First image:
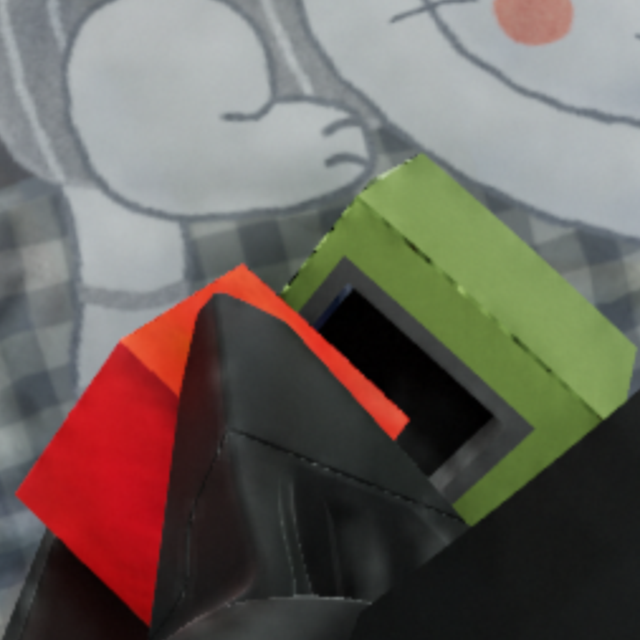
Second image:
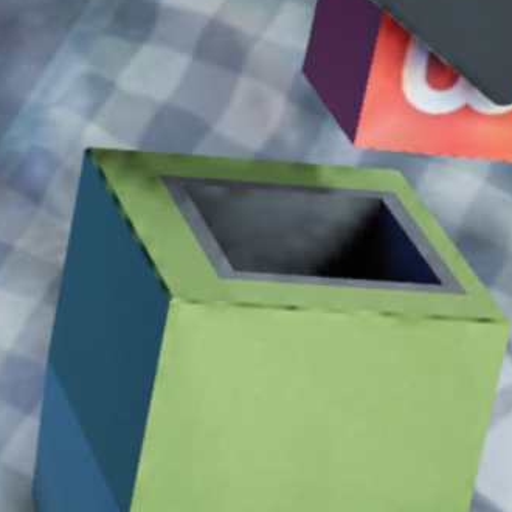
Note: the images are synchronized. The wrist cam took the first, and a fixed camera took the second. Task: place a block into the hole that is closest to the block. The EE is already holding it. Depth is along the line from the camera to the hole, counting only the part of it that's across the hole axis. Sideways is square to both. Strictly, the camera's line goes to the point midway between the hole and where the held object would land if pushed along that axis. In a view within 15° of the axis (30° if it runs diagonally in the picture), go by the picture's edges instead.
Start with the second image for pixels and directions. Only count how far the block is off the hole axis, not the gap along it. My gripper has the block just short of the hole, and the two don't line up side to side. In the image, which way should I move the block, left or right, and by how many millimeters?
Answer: Left, 12.8 mm

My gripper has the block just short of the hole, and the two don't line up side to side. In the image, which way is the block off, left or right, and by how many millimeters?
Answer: Right, 12.8 mm
